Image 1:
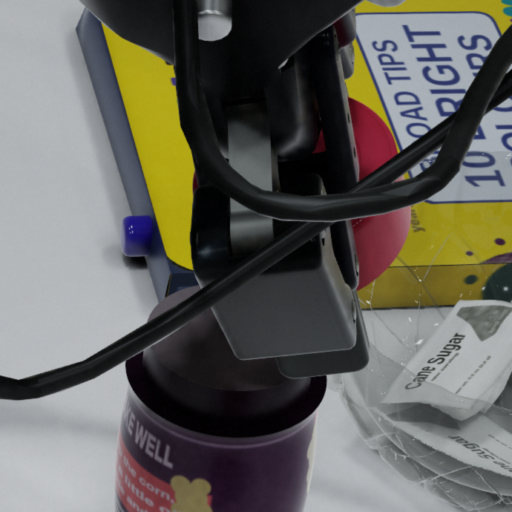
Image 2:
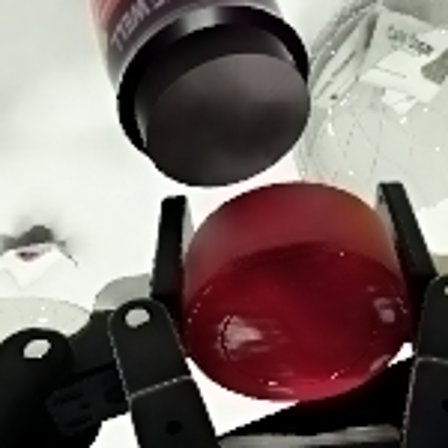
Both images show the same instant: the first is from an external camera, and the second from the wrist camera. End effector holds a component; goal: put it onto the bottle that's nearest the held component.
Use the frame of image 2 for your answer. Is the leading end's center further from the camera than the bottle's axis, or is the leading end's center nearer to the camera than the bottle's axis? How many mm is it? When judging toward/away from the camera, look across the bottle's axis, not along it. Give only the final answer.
15.5 mm further
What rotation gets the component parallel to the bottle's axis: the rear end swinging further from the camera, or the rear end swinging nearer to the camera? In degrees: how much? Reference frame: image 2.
20° further
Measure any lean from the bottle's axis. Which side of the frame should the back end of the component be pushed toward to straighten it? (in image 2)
Right
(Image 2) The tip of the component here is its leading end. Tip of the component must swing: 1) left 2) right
1
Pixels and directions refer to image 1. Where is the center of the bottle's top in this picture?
(231, 336)
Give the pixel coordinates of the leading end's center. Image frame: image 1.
(308, 224)
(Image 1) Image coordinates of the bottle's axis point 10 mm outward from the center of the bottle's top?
(235, 304)
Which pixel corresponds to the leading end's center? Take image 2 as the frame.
(289, 267)
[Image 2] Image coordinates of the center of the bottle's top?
(230, 128)
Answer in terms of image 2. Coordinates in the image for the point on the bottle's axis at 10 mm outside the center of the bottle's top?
(243, 157)
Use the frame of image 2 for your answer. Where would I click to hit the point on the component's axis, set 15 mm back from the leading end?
(295, 313)
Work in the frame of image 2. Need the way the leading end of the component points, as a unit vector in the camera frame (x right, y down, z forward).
[-0.06, -0.67, 0.74]
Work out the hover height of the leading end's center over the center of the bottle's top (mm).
33.6
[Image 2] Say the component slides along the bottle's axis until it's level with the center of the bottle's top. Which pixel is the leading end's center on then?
(245, 166)
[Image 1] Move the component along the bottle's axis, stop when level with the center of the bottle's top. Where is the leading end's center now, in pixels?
(292, 333)
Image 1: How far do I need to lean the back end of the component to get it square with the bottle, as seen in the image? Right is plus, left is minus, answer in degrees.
15°
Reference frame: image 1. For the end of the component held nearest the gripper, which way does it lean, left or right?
left
